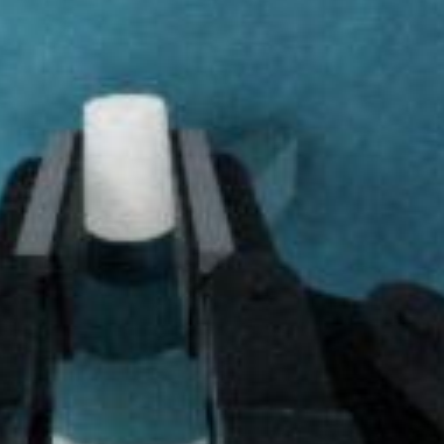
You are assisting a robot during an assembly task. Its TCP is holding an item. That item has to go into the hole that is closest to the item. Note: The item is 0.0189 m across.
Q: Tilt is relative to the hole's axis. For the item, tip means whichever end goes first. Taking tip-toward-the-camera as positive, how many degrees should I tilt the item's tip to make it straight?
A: -6 degrees

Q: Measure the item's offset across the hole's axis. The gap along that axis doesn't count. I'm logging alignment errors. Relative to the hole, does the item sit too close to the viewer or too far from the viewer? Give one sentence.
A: It sits too close to the viewer.

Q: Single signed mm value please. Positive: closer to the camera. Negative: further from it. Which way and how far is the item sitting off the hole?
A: 10.6
